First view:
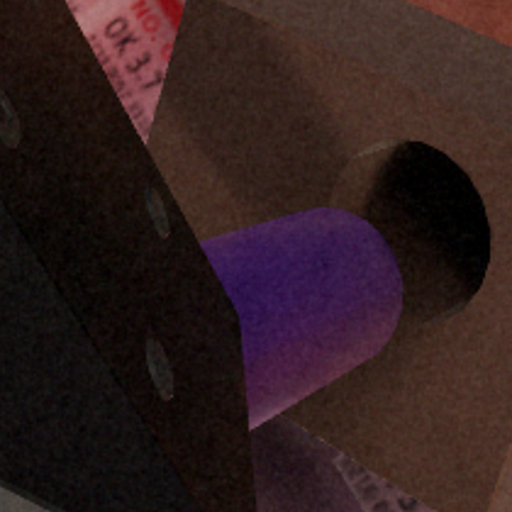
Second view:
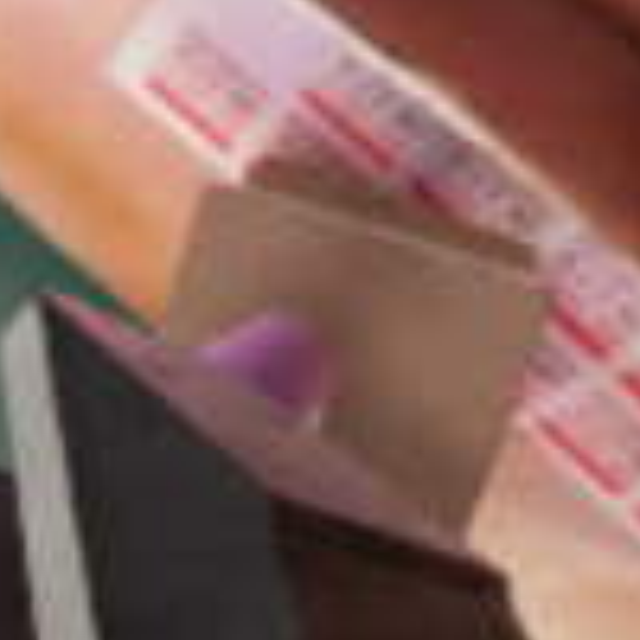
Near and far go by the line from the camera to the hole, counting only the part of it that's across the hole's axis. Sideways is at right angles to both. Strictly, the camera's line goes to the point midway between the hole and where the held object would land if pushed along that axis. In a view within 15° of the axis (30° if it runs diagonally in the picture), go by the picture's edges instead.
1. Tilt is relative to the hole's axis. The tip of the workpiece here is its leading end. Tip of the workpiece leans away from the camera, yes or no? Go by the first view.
Yes

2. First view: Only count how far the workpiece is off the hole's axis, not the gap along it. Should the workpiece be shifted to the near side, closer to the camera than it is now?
Yes

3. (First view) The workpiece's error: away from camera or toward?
Away from the camera.

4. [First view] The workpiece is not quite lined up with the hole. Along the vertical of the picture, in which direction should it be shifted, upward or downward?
Upward

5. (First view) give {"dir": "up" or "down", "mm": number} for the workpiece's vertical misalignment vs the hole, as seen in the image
{"dir": "down", "mm": 2.2}
